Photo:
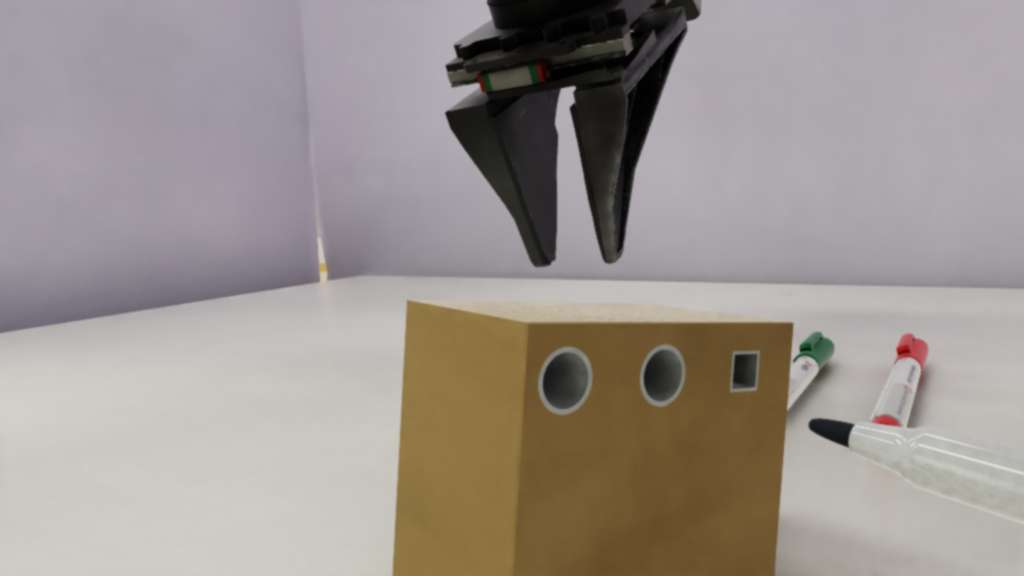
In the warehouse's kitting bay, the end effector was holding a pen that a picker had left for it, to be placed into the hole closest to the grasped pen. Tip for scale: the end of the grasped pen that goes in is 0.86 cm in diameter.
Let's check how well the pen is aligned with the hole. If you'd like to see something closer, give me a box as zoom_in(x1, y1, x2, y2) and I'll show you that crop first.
zoom_in(474, 26, 1024, 576)
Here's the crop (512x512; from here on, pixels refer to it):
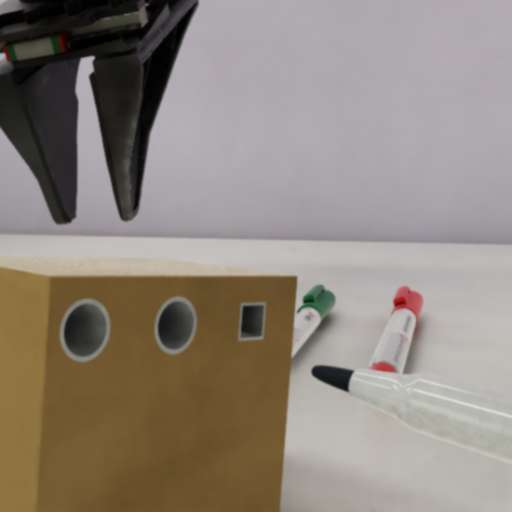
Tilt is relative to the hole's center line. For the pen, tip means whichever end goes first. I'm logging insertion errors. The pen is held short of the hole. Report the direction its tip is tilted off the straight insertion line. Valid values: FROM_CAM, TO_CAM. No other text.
TO_CAM
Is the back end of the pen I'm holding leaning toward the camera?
No.
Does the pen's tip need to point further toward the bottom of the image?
Yes
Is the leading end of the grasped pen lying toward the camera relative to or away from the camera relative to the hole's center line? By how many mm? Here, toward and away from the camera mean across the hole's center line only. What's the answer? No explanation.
Toward, 0.6 mm
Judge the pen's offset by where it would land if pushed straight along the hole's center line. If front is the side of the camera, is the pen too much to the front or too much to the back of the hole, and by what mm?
Too much to the front, 0.6 mm.
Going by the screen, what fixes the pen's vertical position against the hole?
Bring it higher
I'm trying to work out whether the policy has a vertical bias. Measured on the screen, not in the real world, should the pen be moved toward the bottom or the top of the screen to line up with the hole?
Top
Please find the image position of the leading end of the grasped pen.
(312, 370)
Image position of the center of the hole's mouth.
(176, 325)
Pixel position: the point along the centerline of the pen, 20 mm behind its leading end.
(448, 409)
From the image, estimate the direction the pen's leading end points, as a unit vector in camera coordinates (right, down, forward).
[-0.64, -0.14, 0.76]
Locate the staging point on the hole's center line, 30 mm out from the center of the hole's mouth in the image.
(313, 356)
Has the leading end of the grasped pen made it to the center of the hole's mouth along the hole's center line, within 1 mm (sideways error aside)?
No
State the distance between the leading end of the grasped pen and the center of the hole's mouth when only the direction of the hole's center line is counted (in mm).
30.8 mm
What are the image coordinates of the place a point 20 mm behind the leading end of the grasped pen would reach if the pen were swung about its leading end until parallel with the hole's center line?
(442, 401)
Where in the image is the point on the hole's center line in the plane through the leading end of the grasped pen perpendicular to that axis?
(317, 357)
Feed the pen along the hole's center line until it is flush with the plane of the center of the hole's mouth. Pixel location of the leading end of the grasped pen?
(171, 335)
